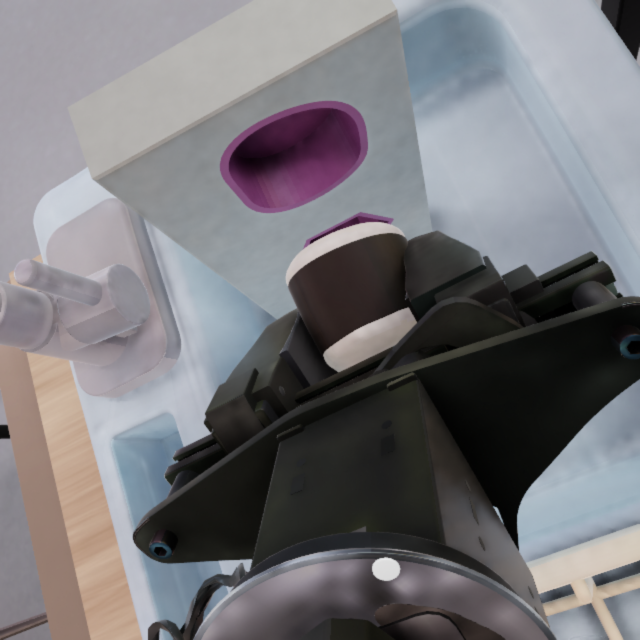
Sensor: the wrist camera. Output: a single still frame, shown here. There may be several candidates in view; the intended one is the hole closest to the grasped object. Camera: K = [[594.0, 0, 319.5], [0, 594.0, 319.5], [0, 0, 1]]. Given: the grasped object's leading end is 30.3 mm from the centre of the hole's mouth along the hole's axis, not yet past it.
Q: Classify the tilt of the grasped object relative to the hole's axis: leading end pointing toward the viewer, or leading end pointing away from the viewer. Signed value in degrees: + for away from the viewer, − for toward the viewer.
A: -1.1

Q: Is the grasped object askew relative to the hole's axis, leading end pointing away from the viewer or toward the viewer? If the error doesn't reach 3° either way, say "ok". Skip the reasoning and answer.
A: ok

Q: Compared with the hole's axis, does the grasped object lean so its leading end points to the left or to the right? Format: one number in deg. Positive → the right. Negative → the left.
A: 0.4

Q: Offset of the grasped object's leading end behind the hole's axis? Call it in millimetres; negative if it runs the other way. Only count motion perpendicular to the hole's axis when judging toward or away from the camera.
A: 2
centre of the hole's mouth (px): (296, 161)
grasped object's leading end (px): (339, 251)
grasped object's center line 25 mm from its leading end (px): (376, 330)
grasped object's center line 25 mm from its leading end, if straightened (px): (376, 329)
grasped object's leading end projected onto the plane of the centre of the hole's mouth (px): (297, 165)
